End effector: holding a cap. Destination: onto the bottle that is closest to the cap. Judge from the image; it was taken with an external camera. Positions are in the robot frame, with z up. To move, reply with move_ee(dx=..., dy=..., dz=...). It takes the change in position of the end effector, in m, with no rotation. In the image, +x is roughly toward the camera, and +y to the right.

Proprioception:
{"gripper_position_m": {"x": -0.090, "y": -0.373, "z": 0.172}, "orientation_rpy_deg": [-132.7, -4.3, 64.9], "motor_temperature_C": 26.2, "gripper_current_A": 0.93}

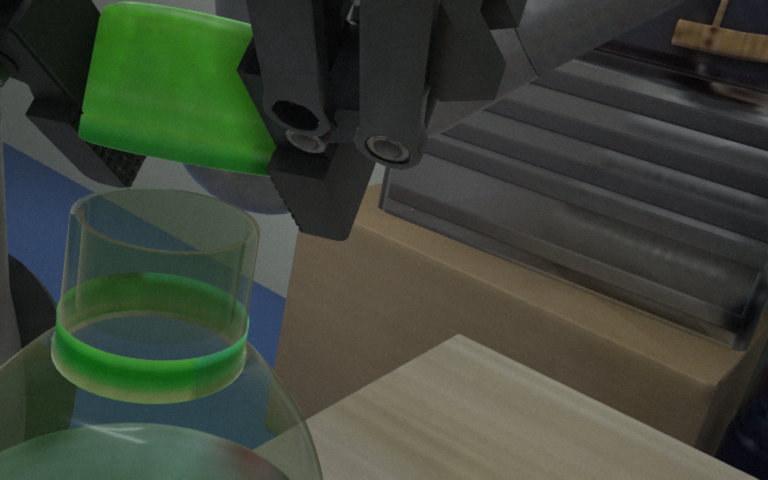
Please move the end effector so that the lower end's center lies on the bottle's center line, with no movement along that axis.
move_ee(dx=0.005, dy=-0.002, dz=0.000)

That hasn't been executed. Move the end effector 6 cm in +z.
move_ee(dx=0.000, dy=0.000, dz=0.060)

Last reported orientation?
[-132.7, -4.3, 64.9]
